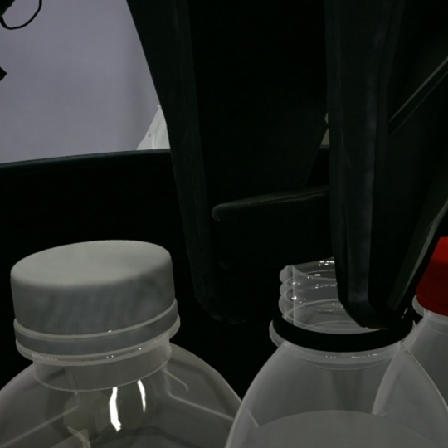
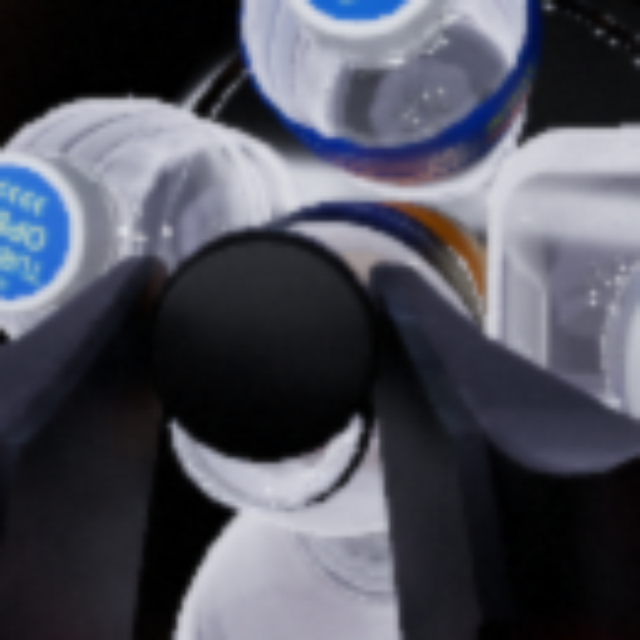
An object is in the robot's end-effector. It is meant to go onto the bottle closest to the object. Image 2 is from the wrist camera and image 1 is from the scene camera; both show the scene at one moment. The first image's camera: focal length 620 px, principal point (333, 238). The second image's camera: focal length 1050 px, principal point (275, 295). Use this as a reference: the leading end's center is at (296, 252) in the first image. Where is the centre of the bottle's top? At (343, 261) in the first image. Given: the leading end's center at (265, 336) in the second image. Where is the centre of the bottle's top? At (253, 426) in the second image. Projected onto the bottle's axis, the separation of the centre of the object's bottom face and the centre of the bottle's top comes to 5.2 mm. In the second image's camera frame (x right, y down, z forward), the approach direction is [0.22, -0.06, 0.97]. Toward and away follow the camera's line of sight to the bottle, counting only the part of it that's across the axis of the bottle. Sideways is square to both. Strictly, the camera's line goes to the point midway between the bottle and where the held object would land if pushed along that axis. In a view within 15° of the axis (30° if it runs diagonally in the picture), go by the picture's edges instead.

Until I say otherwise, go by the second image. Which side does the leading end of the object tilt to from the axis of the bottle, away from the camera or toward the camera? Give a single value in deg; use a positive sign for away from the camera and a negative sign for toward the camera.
+9

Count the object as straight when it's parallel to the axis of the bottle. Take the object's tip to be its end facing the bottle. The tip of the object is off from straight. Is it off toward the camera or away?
away

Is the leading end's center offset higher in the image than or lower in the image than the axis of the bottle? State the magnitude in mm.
Higher, 9.8 mm

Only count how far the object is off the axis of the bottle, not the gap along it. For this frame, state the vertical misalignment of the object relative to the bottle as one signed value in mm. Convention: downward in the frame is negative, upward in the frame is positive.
+9.8 mm

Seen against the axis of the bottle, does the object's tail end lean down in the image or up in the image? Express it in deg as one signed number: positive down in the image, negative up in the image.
+8

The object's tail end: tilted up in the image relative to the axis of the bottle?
No

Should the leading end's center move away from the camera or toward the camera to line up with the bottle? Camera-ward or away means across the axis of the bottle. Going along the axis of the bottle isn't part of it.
Away

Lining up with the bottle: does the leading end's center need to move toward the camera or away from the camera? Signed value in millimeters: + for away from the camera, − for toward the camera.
+9.4
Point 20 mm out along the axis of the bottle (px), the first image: (343, 169)
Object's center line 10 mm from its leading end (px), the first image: (288, 201)
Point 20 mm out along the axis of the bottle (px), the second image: (214, 455)
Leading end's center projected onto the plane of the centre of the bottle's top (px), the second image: (273, 333)
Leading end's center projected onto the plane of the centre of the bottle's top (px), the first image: (297, 276)
